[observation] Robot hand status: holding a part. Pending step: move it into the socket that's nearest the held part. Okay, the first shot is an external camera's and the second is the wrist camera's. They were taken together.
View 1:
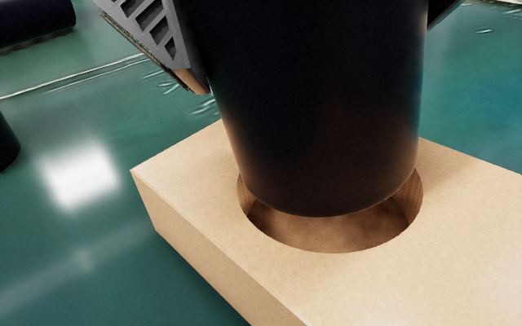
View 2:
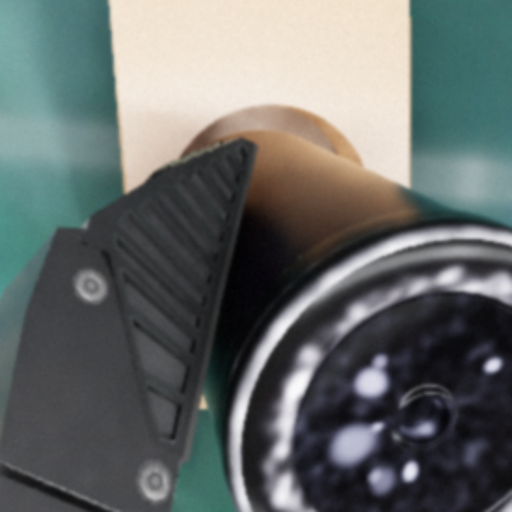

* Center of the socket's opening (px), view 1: (325, 178)
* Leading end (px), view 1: (323, 153)
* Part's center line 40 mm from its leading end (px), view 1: (308, 45)
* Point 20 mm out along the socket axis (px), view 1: (327, 131)
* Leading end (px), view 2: (254, 233)
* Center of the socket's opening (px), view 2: (269, 210)
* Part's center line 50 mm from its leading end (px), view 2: (316, 300)
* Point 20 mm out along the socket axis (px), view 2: (284, 224)
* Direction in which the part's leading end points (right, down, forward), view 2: [-0.17, -0.24, 0.95]
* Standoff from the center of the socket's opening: 5 mm
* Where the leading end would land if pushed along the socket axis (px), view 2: (251, 229)
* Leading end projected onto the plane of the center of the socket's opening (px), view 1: (323, 164)
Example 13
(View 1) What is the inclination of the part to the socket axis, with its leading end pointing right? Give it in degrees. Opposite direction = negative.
+7
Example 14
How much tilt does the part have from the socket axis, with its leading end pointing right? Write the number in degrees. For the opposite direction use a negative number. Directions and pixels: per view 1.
+7
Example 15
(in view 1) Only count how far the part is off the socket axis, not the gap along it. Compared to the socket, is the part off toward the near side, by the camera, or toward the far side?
Toward the far side, 8 mm.
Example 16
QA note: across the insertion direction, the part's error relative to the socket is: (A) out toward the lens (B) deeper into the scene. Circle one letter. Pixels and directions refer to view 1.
B
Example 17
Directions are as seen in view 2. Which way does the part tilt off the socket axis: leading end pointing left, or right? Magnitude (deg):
Left, 5°
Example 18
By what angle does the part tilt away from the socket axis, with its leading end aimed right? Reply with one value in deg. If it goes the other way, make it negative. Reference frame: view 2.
-5
